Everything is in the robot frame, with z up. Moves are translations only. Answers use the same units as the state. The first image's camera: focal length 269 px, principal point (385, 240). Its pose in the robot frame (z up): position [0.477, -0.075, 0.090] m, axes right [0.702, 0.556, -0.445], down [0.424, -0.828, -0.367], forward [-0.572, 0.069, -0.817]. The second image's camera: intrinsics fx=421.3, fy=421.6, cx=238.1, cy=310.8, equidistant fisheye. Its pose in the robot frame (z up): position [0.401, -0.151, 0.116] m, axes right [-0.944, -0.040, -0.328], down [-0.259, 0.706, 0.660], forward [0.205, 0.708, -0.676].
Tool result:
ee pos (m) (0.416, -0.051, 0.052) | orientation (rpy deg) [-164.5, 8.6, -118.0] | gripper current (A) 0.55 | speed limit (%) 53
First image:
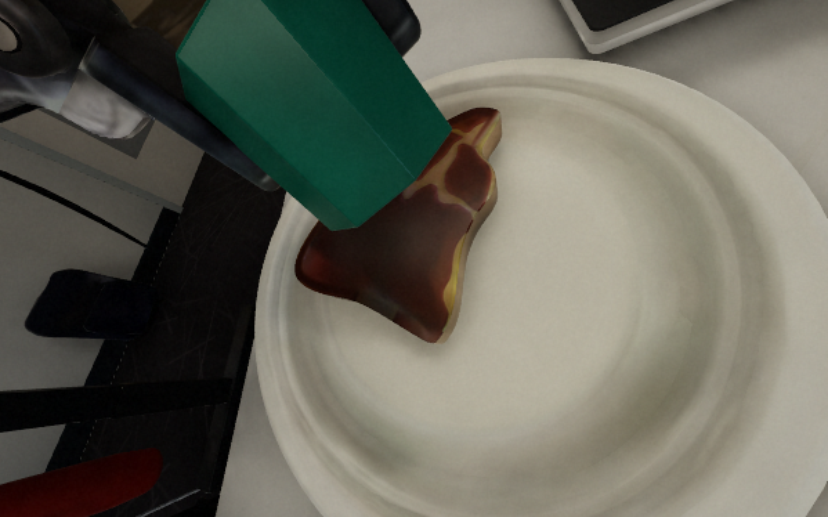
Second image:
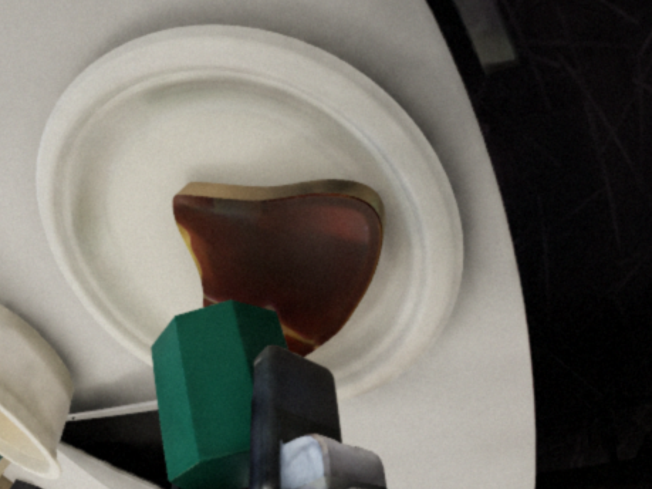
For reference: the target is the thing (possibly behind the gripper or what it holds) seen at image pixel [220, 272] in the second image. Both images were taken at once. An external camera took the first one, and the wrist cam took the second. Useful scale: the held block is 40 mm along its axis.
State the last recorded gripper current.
0.55 A
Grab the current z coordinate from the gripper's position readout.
0.052 m
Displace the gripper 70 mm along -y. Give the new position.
(0.416, -0.121, 0.052)
